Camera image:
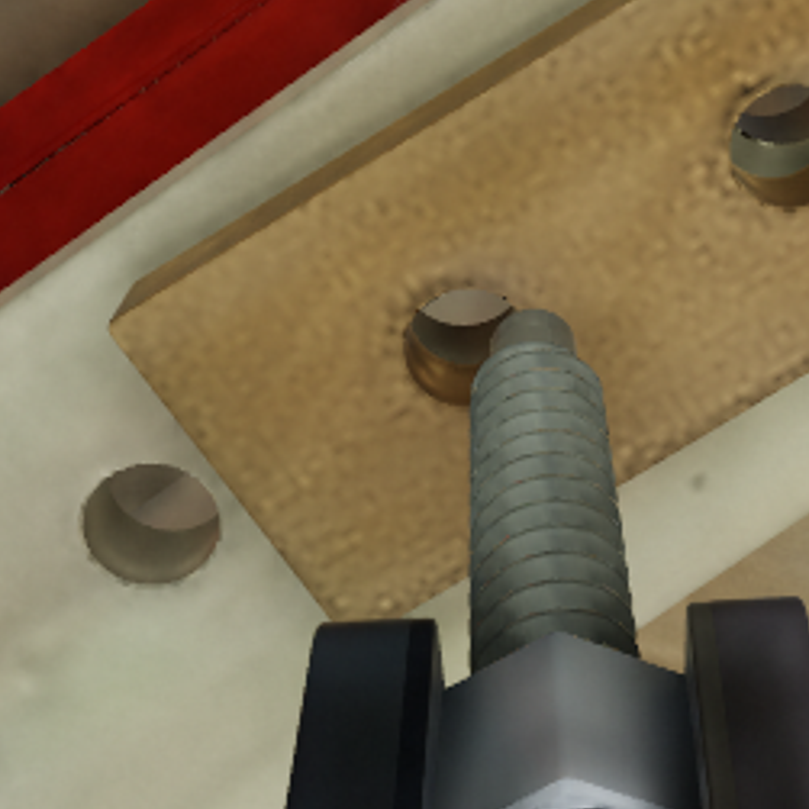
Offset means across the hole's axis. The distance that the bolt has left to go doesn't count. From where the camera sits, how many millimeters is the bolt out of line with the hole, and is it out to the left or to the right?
6 mm, to the right

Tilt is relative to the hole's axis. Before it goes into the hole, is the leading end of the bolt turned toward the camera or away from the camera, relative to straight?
toward

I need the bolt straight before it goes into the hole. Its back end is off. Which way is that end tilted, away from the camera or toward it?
Away from the camera.

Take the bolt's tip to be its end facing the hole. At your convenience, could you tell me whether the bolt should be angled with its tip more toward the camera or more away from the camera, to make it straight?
Away

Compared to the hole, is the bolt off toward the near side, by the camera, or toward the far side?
Toward the near side, 6 mm.

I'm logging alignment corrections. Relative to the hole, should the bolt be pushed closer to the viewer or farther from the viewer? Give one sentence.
It should be pushed farther from the viewer.
